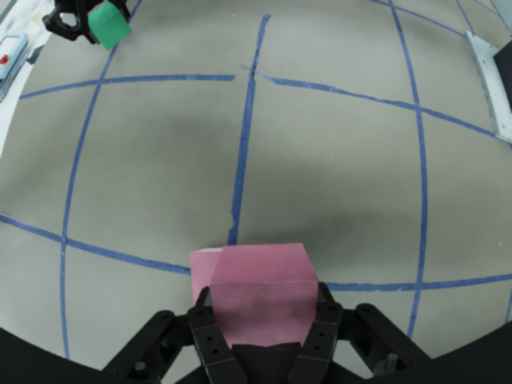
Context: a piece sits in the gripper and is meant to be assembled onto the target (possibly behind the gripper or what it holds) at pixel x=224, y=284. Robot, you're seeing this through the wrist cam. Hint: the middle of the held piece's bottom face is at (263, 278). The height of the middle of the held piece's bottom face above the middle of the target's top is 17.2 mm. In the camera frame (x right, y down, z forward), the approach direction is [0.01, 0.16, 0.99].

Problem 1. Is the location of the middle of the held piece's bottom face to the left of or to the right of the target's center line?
right
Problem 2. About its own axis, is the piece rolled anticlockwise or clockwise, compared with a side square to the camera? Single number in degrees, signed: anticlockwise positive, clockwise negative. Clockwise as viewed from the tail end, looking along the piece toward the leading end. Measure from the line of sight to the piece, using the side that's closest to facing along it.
0
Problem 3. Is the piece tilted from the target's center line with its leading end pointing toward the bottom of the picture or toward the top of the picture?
up
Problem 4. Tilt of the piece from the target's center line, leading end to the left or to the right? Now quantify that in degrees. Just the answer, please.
0°
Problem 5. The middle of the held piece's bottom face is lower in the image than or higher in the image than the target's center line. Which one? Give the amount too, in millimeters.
higher, 9.8 mm
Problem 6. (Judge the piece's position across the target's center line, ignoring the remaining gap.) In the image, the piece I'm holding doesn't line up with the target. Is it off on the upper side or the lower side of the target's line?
upper
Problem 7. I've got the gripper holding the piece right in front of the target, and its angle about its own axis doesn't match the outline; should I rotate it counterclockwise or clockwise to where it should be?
Rotate it 2° counterclockwise.
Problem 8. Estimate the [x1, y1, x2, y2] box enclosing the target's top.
[188, 248, 261, 317]
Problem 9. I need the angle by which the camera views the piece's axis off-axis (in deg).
29°
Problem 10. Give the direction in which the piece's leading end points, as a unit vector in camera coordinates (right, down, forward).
[0.01, -0.15, 0.99]
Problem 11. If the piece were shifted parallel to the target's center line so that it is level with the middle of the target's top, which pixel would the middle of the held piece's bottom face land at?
(263, 274)
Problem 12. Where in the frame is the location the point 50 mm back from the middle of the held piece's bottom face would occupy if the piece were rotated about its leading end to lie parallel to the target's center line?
(265, 293)
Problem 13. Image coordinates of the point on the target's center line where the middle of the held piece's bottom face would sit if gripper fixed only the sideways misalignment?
(221, 289)
